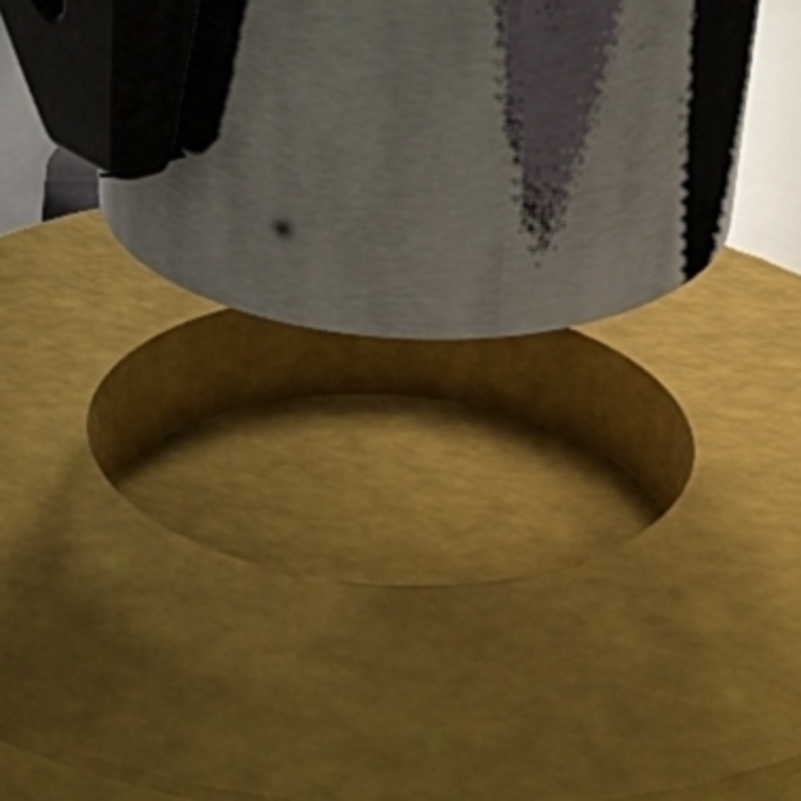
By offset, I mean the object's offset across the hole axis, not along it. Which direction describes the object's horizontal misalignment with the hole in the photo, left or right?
Right
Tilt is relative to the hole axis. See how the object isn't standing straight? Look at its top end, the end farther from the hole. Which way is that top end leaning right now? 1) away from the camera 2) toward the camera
2
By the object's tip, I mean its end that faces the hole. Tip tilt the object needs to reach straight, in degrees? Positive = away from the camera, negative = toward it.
-2°
